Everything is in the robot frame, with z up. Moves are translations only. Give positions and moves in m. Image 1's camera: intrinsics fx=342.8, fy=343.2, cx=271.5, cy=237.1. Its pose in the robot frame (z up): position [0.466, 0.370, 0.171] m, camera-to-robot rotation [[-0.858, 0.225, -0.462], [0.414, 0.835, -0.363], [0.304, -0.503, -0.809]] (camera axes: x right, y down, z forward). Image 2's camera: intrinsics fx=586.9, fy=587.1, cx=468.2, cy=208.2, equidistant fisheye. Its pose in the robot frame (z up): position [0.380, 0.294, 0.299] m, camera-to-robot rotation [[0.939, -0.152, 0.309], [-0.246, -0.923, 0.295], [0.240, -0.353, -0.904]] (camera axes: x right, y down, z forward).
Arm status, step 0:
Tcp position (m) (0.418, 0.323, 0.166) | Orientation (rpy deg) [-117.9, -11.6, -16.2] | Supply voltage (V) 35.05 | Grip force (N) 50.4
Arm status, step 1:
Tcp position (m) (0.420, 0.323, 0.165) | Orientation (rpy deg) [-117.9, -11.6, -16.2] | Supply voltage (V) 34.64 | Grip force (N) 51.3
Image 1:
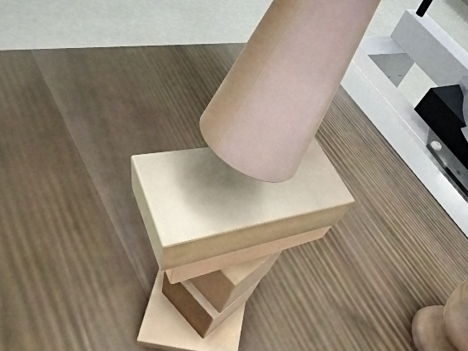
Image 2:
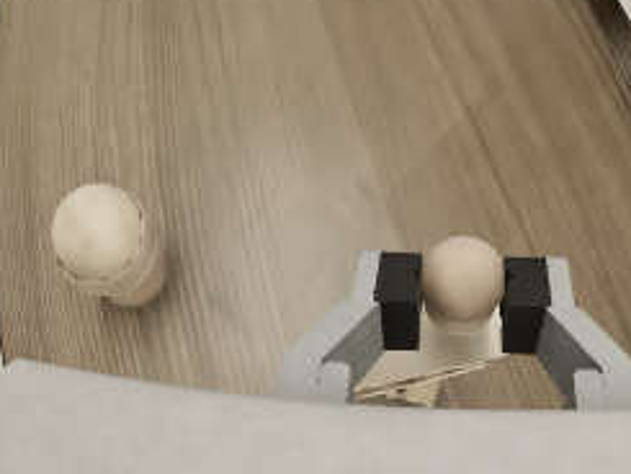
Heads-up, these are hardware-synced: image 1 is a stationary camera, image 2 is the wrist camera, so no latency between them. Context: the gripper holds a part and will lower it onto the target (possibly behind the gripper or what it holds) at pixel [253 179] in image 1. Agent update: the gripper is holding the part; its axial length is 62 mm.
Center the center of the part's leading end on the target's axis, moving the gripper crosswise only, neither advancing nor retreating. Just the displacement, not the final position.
(-0.010, -0.006, 0.000)

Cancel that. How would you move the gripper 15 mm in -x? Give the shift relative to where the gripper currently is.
(-0.015, 0.000, 0.000)
